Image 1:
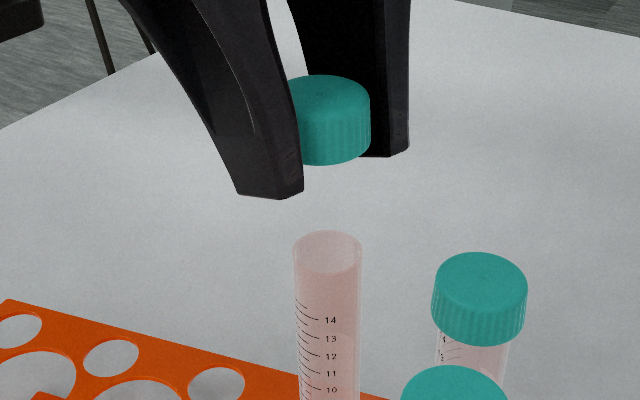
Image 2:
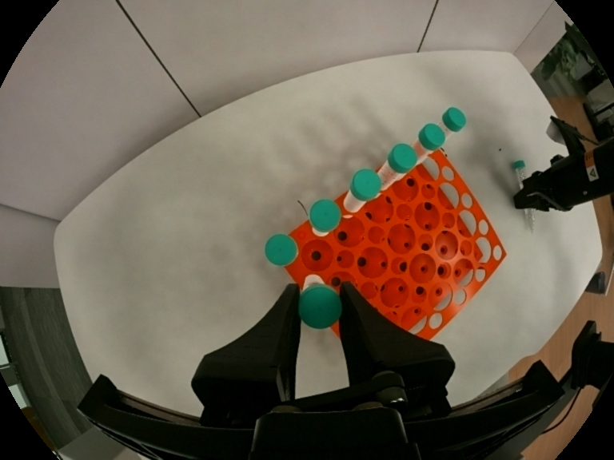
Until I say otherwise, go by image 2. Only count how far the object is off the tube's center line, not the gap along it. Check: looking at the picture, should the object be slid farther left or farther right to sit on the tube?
Farther left
